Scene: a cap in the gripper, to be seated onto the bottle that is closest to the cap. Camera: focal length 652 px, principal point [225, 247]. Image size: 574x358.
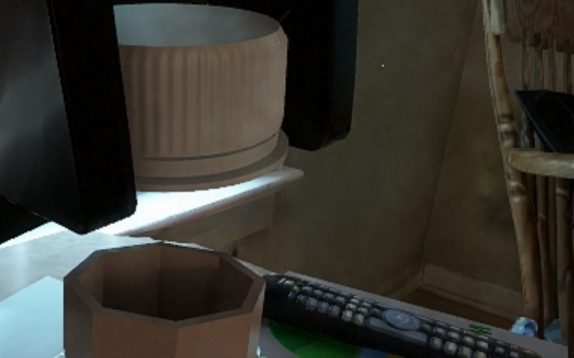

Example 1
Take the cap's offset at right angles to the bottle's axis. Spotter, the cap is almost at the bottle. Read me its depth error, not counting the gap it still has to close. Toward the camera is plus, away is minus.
-12 mm
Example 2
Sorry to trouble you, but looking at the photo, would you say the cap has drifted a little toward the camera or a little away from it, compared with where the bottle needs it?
away
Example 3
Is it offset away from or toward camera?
Away
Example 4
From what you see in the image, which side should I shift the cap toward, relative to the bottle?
The right
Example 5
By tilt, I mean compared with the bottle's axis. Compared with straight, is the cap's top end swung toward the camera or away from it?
The top end is swung toward the camera.
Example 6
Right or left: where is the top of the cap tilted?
left
